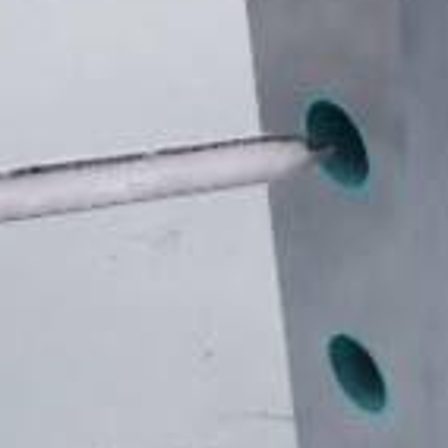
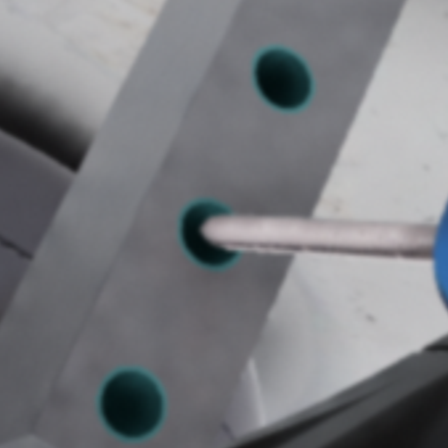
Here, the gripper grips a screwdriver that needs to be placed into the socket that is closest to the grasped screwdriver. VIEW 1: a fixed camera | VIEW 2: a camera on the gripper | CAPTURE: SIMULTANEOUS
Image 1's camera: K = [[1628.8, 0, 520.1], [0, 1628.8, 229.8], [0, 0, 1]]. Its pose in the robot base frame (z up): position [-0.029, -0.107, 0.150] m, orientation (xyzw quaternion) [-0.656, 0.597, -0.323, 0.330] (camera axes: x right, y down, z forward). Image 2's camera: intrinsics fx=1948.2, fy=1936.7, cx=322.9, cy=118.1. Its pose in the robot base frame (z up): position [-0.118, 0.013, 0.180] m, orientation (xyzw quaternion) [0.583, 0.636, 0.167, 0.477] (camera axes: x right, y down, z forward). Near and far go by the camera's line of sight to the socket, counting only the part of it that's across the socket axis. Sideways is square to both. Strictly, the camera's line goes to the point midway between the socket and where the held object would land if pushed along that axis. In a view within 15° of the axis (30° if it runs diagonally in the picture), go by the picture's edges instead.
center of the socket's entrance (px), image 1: [336, 145]
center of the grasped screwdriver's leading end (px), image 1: [331, 149]
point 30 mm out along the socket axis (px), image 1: [34, 279]
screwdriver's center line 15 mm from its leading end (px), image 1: [172, 169]
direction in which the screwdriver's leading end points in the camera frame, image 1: [0.79, -0.14, 0.60]
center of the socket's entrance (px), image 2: [211, 233]
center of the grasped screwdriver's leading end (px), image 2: [202, 230]
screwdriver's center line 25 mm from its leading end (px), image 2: [298, 237]
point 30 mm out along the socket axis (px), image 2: [326, 179]
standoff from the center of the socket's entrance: 0.002 m
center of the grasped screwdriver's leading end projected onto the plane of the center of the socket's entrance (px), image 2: [195, 233]
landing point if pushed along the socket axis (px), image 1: [349, 140]

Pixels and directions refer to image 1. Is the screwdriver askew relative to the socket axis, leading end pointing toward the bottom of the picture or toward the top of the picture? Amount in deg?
down, 14°

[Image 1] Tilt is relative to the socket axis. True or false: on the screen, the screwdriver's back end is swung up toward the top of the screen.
True

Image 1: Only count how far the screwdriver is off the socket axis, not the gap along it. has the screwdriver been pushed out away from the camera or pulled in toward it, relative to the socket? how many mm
pulled in toward the camera, 2 mm
